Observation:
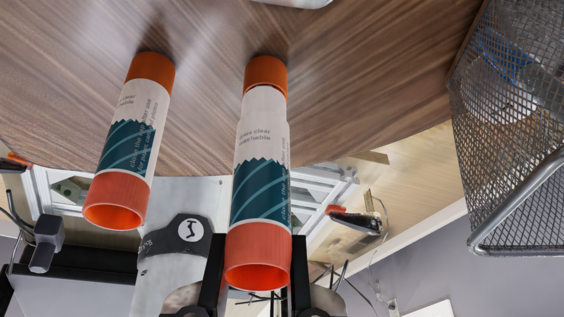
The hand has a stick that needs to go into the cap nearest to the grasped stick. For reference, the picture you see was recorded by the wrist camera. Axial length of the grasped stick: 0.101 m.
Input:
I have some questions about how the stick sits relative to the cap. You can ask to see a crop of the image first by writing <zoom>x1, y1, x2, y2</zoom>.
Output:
<zoom>130, 0, 400, 270</zoom>
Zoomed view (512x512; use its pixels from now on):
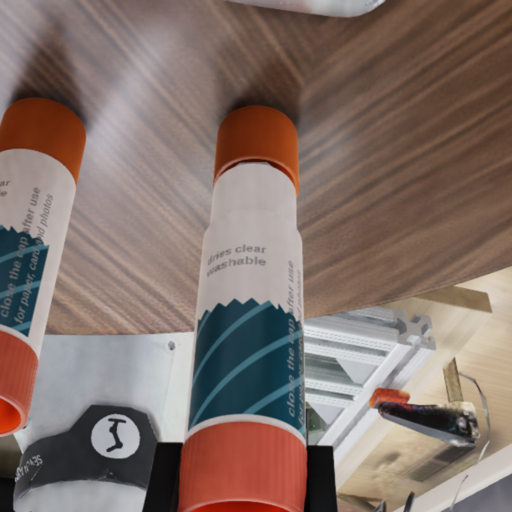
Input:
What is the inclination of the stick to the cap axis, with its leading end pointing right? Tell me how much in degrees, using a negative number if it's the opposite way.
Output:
1
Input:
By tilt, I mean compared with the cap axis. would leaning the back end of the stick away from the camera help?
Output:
yes
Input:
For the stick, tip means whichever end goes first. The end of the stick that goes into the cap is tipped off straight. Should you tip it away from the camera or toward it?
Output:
toward
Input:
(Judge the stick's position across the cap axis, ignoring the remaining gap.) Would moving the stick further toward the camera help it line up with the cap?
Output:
No
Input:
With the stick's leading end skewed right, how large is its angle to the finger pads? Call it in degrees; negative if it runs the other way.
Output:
0
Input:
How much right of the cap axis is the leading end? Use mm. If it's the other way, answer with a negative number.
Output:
-0.4
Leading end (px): (255, 186)
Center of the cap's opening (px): (256, 187)
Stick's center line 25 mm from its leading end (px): (252, 249)
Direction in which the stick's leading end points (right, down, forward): [0.00, -0.77, 0.64]
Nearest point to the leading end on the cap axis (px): (255, 214)
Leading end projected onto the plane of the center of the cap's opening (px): (255, 159)
